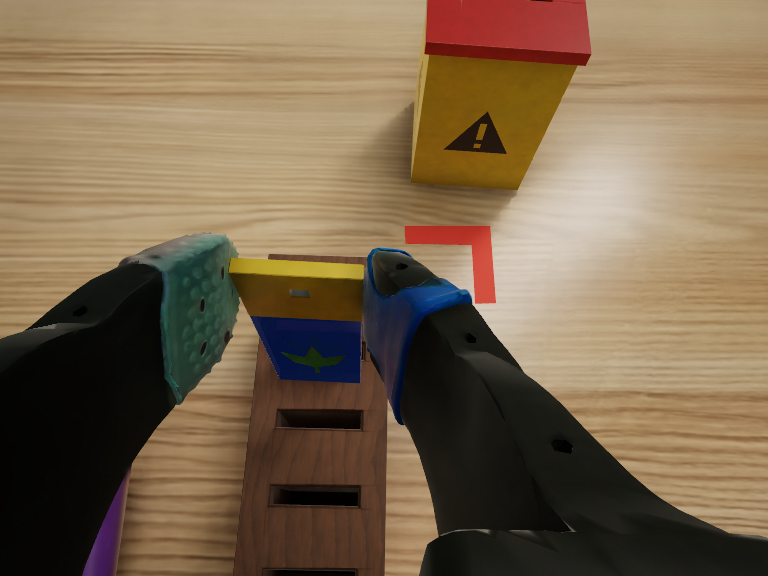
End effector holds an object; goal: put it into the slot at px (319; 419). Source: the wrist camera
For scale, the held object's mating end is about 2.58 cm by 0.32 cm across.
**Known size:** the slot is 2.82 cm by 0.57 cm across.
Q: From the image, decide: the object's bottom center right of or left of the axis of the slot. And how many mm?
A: Right, 1.0 mm
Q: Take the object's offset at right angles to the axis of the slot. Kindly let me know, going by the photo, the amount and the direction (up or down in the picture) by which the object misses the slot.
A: Up, 11.2 mm
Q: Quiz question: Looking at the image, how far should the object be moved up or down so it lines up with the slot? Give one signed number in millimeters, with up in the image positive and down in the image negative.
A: -11.2 mm
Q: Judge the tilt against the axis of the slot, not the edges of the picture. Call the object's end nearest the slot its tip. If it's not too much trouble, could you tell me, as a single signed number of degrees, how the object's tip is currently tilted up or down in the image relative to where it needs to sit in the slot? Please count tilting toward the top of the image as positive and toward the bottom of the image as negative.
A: -3°
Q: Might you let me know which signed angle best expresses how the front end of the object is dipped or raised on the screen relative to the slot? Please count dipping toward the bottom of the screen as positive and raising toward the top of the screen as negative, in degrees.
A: +3°
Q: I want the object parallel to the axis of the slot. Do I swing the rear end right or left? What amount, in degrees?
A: Left, 1 deg
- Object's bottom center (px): (320,376)
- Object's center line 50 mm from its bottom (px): (307,318)
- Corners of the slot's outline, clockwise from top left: (276,408), (362,410), (361,430), (274,428)
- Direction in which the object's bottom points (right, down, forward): [-0.04, 0.42, 0.90]
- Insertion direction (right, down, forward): [-0.04, 0.38, 0.93]
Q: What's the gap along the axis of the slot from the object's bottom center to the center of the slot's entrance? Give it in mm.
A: Can't tell exactly when looking along the axis: roughly 9 to 29 mm. A look from the side would settle it.
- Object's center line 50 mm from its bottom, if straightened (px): (304,328)
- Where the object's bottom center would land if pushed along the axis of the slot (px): (323,386)
